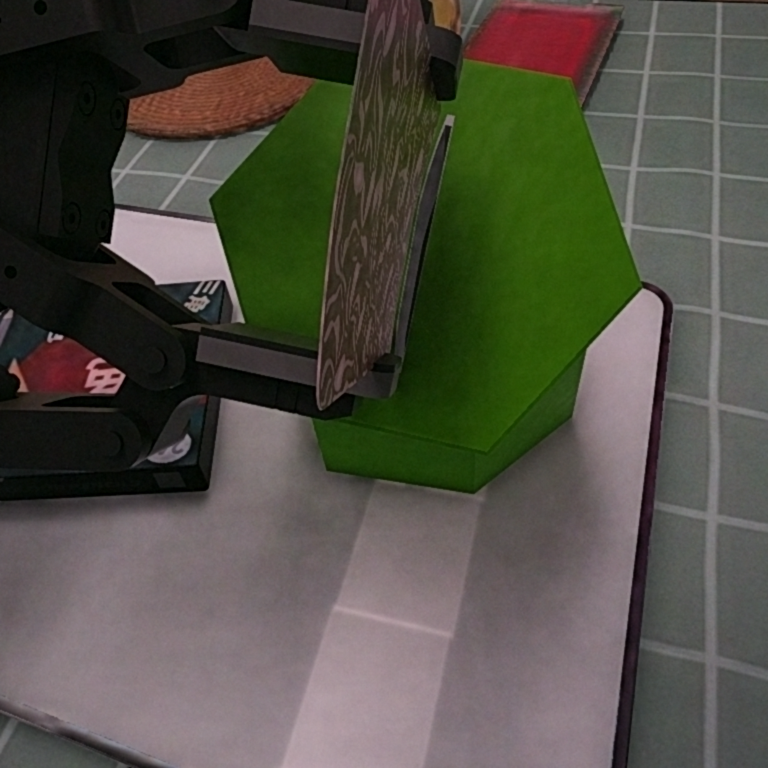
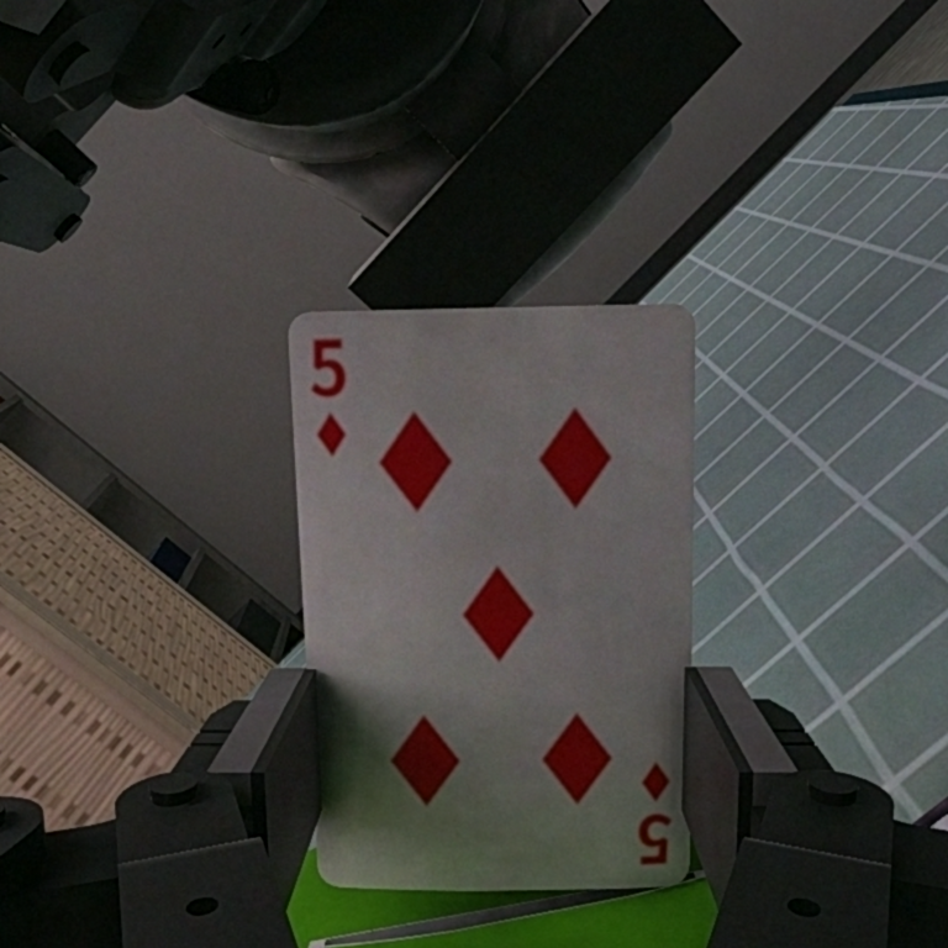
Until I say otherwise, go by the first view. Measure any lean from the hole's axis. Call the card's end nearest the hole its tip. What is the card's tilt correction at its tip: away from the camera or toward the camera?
The tip needs 10° toward the camera.
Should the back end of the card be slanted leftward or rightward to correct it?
It should be slanted rightward.
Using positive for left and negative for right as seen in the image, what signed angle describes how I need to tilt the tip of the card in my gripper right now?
4°
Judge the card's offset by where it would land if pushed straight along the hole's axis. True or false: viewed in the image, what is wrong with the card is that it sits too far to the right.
False
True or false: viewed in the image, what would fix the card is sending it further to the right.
True
